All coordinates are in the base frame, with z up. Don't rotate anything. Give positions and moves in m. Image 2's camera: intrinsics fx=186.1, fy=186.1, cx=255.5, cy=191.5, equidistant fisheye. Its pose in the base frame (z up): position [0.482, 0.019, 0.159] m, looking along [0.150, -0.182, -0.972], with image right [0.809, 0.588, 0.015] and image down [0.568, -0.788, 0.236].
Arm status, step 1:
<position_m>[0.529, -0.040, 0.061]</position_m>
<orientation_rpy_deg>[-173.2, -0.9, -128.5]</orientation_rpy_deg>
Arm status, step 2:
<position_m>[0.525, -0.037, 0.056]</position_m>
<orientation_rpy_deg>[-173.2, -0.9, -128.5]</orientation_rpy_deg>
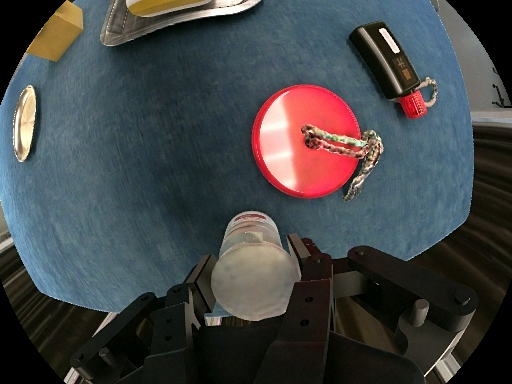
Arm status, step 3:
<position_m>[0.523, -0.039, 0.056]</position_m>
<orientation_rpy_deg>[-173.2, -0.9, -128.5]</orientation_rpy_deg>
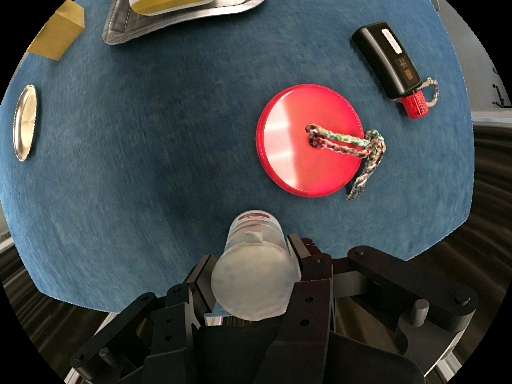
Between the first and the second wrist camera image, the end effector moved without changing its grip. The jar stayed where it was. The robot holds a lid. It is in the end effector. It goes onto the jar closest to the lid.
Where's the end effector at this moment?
[0.523, -0.039, 0.056]
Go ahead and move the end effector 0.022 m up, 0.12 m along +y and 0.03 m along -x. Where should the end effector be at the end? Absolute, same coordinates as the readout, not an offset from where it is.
[0.493, 0.081, 0.078]
